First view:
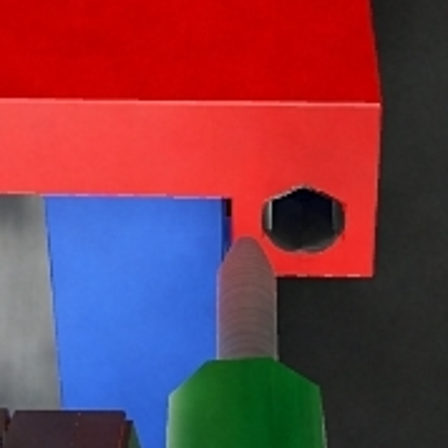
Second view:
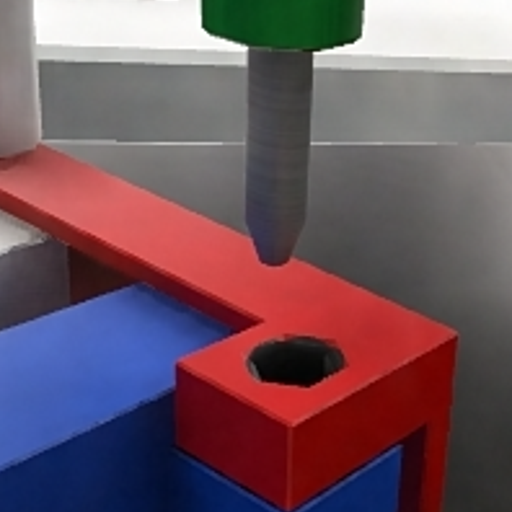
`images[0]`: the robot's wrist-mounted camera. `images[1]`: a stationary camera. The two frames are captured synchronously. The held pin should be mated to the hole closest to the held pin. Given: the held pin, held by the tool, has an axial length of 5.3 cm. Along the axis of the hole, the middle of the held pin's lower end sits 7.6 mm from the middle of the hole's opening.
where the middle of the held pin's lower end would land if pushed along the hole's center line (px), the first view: (247, 201)
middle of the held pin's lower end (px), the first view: (246, 244)
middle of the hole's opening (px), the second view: (295, 359)
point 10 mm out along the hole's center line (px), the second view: (298, 269)
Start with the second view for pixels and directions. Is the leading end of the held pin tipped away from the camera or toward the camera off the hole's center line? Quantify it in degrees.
away, 1°
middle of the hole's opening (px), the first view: (303, 221)
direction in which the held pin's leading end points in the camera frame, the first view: [0.10, -0.51, 0.85]
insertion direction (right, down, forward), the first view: [0.11, -0.51, 0.85]
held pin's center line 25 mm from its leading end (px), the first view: (247, 415)
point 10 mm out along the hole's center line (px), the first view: (305, 280)
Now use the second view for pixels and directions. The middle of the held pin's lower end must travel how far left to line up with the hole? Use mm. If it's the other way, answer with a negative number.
-2
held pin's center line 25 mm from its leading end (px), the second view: (281, 22)
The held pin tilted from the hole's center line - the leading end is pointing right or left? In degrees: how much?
0°
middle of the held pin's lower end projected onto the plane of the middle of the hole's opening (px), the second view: (272, 327)
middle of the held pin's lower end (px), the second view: (274, 261)
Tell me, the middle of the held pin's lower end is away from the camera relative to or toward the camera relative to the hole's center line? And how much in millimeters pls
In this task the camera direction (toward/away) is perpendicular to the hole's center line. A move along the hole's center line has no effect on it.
away, 6 mm
